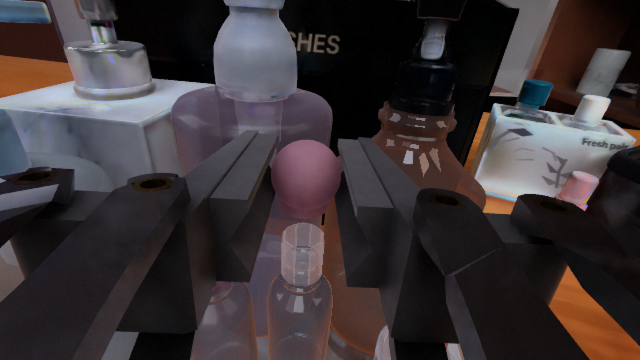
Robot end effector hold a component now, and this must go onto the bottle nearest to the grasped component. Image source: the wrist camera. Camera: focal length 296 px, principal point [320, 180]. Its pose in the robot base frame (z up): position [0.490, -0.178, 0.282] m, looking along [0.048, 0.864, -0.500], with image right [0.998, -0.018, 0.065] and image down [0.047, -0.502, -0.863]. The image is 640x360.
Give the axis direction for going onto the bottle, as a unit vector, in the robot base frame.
[0.00, 0.00, -1.00]
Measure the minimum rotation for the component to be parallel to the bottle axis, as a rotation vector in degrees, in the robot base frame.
[-4, -1, 0]
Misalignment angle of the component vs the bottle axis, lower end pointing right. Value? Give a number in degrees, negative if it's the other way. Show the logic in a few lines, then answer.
Lower end at [304, 202]
20 mm back along its center line: [307, 158]
If it were straight, that would be at [306, 156]
The difference has a component of 0.6 px right
At about 2.84 px/mm, that's 0.6 / 2.84 = 0.2 mm
Its top leans asin(0.2 / 20) = 1° that way, so its lower end points left
Final answer: -1
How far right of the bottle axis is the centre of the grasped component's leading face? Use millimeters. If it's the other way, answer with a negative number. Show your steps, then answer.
Lower end at [304, 202], bottle at [303, 235]
Gap along the axis ≈ 16.5 mm
Pushed straight on, it lands at [303, 235]
Its miss has a component of 0.5 px left
Scale that way ≈ 2.4 px/mm
Offset = 0.5 / 2.4 = 0.2 mm
Final answer: -0.2
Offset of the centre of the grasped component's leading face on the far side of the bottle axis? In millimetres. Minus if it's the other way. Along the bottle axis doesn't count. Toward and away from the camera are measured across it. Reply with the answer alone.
-0.1
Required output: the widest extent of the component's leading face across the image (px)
50 px
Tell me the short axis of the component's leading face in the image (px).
31 px
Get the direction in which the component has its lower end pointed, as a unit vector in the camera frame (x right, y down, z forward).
[-0.08, 0.82, 0.56]
